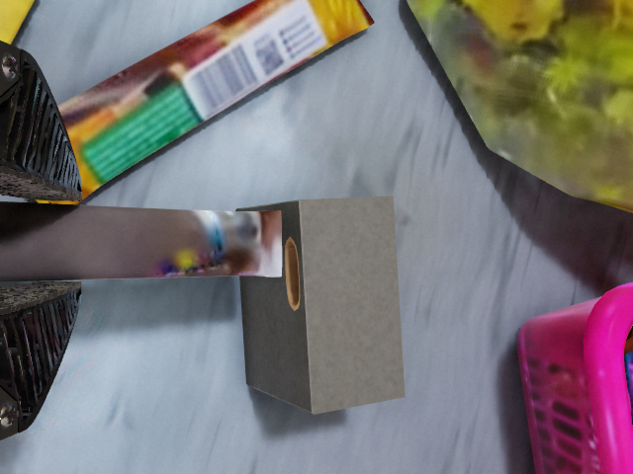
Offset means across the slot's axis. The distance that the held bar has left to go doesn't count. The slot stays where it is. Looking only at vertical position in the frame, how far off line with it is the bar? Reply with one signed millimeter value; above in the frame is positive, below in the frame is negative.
+10.6 mm
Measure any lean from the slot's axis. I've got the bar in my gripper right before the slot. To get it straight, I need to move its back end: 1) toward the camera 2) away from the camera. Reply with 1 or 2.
2
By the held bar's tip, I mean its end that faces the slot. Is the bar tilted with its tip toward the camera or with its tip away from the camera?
It's tilted 12° with its tip away from the camera.
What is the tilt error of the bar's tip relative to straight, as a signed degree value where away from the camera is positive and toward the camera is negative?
+12°
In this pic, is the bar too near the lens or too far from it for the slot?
Too near
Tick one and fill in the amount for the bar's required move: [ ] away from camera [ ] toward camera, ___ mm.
Away from camera, 8.0 mm
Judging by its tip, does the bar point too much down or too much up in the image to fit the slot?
down
